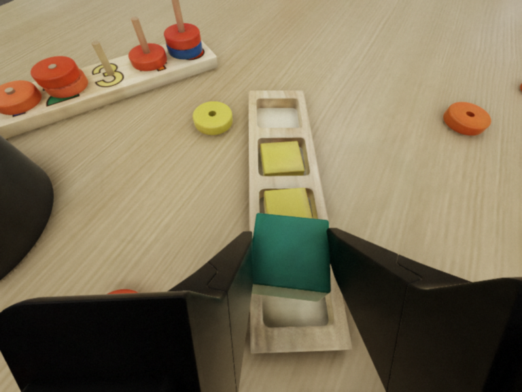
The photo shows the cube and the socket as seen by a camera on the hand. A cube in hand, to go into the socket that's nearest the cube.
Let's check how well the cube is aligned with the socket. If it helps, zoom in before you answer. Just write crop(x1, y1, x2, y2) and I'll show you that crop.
crop(170, 190, 370, 390)
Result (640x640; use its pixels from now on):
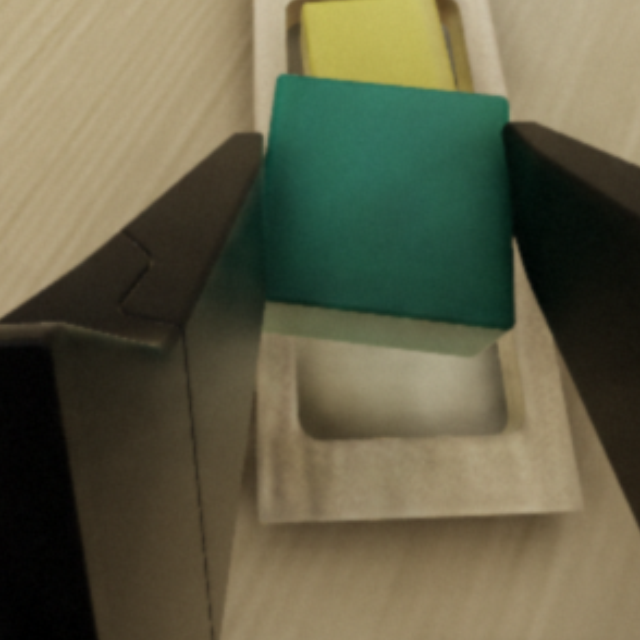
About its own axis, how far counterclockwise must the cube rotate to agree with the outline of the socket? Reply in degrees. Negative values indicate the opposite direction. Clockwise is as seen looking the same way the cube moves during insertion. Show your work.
Across its bottom, its midline runs from [267, 228] to [476, 252]
Matched to the socket, that would run from [266, 243] to [475, 236]
So it's rolled about 8° clockwise
Answer: 8
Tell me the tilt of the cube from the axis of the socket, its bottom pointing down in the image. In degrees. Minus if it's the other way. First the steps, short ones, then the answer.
Bottom at [371, 240]
20 mm back along its center line: [383, 199]
If it were straight, that would be at [386, 200]
The difference has a component of 0.7 px up in the image
At about 7.07 px/mm, that's 0.7 / 7.07 = 0.1 mm
Its rear end leans asin(0.1 / 20) = 0° that way
Answer: 0
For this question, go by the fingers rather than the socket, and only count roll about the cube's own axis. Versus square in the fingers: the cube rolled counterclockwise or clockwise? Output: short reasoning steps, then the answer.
Across its bottom, its midline runs from [267, 228] to [476, 252]
Square in the fingers, that would run from [266, 244] to [475, 235]
So it's rolled about 9° clockwise
Answer: clockwise
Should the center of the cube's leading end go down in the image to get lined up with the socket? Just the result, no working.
yes
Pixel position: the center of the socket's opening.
[402, 316]
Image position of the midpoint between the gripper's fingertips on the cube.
[372, 164]
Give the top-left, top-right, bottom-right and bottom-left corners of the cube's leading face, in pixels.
[279, 136], [476, 157], [477, 359], [253, 332]
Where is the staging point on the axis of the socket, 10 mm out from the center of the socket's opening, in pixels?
[410, 305]
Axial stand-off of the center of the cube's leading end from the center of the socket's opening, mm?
Can't tell exactly when looking along the axis: about 23 to 40 mm. A look from the side would settle it.
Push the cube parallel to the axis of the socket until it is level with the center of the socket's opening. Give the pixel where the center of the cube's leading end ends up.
[357, 276]
